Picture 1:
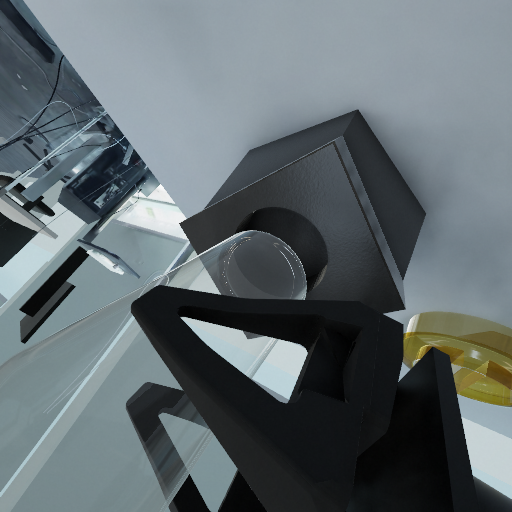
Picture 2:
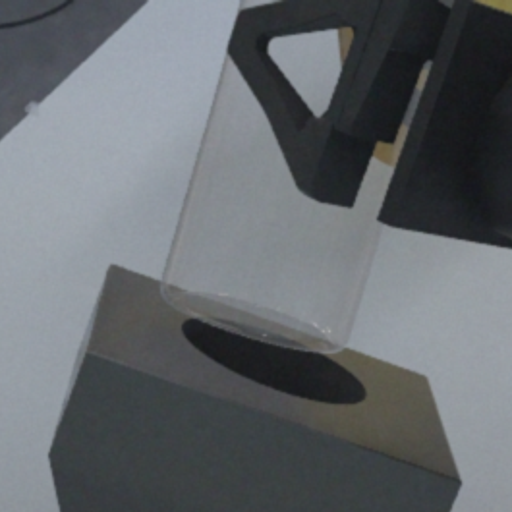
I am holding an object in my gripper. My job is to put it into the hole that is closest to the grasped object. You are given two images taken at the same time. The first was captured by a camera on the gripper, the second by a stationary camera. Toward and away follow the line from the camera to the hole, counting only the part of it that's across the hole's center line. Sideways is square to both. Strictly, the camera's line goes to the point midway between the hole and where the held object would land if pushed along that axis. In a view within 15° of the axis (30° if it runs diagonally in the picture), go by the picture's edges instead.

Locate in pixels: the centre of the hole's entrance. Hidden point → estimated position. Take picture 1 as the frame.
(277, 255)
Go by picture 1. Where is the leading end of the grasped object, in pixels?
(261, 276)
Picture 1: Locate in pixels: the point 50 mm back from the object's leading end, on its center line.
(218, 315)
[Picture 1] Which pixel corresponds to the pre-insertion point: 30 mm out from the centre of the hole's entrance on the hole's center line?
(261, 276)
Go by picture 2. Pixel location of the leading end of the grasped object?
(252, 322)
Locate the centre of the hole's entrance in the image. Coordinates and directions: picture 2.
(274, 359)
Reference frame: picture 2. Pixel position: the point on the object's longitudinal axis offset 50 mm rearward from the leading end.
(295, 177)
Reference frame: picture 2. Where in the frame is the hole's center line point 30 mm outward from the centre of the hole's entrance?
(306, 278)
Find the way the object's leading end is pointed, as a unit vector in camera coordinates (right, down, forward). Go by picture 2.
[-0.29, 0.95, 0.15]
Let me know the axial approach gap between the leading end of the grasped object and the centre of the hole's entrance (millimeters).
11.3 mm
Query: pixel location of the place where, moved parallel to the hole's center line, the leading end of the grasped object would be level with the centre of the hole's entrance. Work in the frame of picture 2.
(240, 353)
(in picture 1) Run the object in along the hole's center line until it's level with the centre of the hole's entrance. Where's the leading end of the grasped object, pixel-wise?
(266, 268)
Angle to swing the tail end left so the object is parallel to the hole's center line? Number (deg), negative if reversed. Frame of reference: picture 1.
-7
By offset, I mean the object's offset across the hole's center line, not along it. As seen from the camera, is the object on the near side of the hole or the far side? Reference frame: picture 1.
far
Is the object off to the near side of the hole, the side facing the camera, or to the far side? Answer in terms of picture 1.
far
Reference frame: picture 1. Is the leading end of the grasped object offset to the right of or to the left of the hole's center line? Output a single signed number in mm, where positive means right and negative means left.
-0.5
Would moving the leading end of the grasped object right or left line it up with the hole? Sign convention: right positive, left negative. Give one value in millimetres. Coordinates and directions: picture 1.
0.5
